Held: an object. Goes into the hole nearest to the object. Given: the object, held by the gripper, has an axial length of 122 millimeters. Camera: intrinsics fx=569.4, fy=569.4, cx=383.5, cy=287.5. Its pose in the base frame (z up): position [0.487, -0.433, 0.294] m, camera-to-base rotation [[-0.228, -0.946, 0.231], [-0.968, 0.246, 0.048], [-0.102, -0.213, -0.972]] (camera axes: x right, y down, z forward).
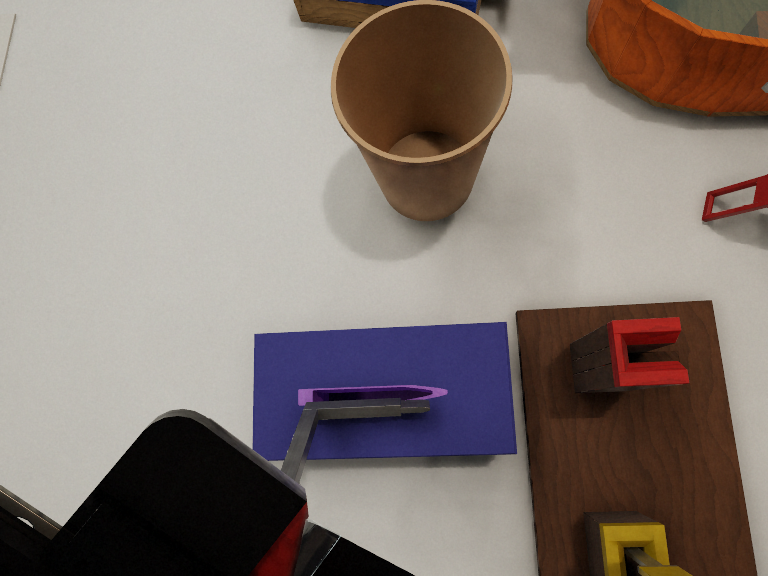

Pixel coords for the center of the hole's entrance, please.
[371, 394]
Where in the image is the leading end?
[367, 404]
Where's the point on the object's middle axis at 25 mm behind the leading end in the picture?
[363, 434]
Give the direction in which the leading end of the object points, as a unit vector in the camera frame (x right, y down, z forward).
[0.03, -0.25, 0.97]
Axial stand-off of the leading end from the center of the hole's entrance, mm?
Hard to tell from nearly end-on: roughly 0 to 19 mm. A side view would settle it.
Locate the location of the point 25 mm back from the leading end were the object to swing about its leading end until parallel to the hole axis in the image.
[358, 403]
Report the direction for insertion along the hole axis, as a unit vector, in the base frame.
[0.00, 0.00, -1.00]
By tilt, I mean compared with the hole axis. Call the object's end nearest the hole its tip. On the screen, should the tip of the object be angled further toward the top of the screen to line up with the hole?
No
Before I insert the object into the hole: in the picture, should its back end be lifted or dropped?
Lifted
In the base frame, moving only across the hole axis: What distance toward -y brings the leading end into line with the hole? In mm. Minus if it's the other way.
2
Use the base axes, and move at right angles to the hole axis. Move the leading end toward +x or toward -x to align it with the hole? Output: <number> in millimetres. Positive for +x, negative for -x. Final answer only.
4
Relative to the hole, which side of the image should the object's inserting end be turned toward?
Right
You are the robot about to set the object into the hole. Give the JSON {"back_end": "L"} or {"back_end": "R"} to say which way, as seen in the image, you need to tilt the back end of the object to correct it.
{"back_end": "L"}
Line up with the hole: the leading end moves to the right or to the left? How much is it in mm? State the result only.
1 mm right
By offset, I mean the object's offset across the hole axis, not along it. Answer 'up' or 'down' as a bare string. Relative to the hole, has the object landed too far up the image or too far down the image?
down
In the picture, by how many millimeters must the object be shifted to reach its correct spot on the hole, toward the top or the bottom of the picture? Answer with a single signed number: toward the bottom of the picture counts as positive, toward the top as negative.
-4 mm
